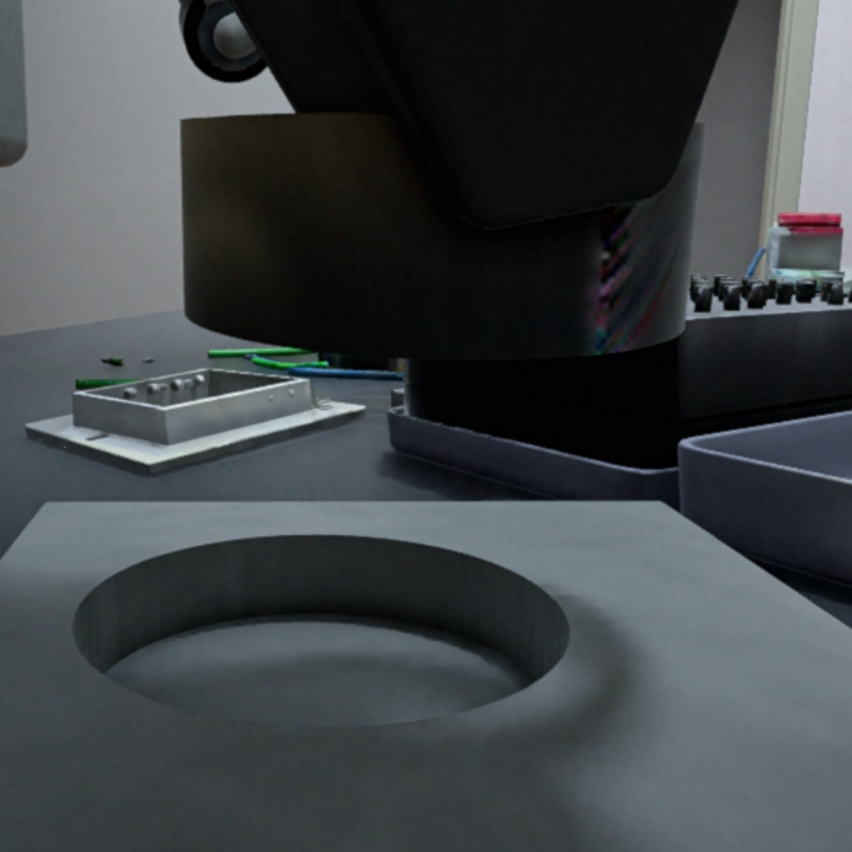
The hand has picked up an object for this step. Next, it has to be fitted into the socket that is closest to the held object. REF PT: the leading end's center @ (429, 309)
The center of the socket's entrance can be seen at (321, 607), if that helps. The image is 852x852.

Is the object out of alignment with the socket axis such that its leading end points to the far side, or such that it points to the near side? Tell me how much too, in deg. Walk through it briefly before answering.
If it were straight, the object would be seen about 86° from end-on
It's seen about 81° from end-on
Its upper end leans 86 - 81 = 5° to the near side, so its leading end points to the far side
=> 5 degrees to the far side

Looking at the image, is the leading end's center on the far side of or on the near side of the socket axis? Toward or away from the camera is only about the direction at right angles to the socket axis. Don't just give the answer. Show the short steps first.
Leading end at (429, 309), socket at (321, 607)
Gap along the axis ≈ 28.7 mm
Pushed straight in, it lands at (419, 604)
Its miss has a component of 7.0 px to the far side
Scale that way ≈ 3.77 px/mm
Offset = 7.0 / 3.77 = 1.9 mm
=> far side

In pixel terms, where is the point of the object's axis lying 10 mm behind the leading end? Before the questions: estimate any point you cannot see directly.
(434, 198)

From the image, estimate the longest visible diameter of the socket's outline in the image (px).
496

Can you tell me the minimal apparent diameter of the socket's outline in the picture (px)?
191

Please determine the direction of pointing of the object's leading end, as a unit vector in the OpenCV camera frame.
[-0.01, 0.96, 0.27]

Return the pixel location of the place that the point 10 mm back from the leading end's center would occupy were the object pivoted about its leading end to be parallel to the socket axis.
(432, 198)
